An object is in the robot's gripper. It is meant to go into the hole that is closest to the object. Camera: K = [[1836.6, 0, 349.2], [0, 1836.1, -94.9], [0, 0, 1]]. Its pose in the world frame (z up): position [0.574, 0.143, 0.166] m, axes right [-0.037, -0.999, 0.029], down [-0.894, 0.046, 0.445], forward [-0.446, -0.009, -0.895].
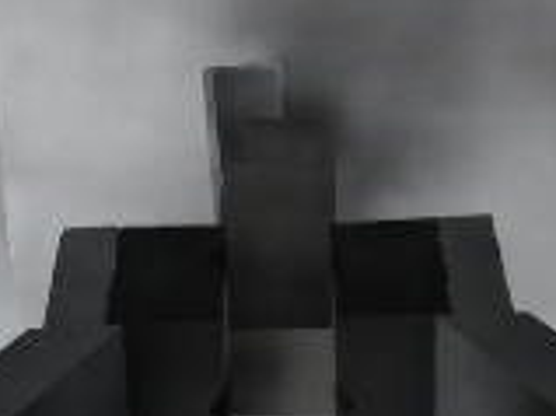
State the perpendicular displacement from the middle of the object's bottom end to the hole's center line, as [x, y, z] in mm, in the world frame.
[3.7, 3.3, 0.0]
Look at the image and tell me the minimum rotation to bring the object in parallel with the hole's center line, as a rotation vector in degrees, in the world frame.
[0, 1, 0]
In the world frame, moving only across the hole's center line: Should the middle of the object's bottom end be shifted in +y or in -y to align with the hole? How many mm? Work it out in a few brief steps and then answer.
Move right ≈ -3.6 mm, along [-0.07, -1.00, 0.00]
Move away from the camera ≈ -3.4 mm, along [-1.00, 0.07, 0.00]
y: -3.6 × -1.0 + -3.4 × 0.07 = 3.4 mm
Answer: +y, 3.4 mm
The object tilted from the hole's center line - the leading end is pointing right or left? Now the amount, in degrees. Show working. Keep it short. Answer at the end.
Leading end at (283, 195)
20 mm back along its center line: (282, 330)
If it were straight, that would be at (282, 328)
The difference has a component of 0.6 px left
At about 11.3 px/mm, that's 0.6 / 11.3 = 0.1 mm
Its back end leans asin(0.1 / 20) = 0° that way
Answer: 0 degrees
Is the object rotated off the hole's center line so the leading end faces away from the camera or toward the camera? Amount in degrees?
Toward, 1 degree
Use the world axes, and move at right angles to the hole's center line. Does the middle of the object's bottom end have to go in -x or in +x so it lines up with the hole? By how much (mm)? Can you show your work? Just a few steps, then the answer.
Move right ≈ -3.6 mm, along [-0.07, -1.00, 0.00]
Move away from the camera ≈ -3.4 mm, along [-1.00, 0.07, 0.00]
x: -3.6 × -0.07 + -3.4 × -1.0 = 3.7 mm
Answer: +x, 3.7 mm
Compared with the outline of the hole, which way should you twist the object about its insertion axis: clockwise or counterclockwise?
Twist it counterclockwise.
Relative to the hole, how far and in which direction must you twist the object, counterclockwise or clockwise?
Twist it 2° counterclockwise.
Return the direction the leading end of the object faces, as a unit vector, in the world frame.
[0.01, 0.00, -1.00]
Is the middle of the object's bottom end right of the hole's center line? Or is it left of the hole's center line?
Right
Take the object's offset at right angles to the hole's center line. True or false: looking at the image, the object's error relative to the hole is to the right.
True
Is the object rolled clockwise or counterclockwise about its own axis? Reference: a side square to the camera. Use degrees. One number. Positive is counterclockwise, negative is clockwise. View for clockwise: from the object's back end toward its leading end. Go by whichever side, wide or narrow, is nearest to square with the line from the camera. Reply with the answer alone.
1
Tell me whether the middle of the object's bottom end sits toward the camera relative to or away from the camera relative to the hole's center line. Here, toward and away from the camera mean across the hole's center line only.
Away
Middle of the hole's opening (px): (247, 150)
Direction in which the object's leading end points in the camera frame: [-0.03, -0.46, 0.89]
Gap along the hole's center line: 2.8 mm
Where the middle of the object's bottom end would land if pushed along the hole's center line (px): (283, 179)
